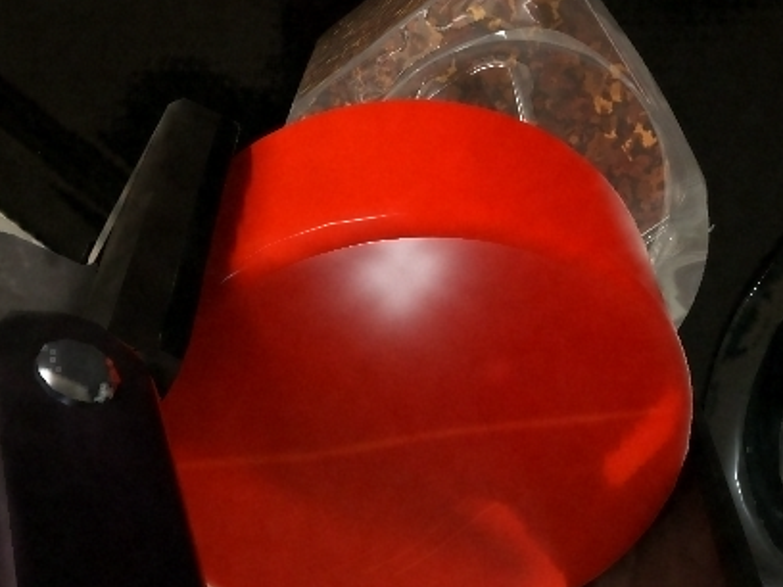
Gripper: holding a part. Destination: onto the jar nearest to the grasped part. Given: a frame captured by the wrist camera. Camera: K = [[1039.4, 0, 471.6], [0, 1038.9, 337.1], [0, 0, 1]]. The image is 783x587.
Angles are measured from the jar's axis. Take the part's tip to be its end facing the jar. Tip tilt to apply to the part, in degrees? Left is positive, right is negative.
+3°
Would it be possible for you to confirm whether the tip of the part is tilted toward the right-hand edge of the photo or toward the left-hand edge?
It is tilted toward the right-hand edge.
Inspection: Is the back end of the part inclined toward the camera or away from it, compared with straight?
The back end is inclined 12° away from the camera.
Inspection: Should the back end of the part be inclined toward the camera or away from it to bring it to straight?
The back end should be inclined 12° toward the camera.
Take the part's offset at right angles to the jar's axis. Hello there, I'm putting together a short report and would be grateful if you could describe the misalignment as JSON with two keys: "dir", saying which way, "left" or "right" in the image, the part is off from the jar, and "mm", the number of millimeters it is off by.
{"dir": "left", "mm": 17}
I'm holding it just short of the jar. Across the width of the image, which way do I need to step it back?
To the right.
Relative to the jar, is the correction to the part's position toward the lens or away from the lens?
Away from the lens
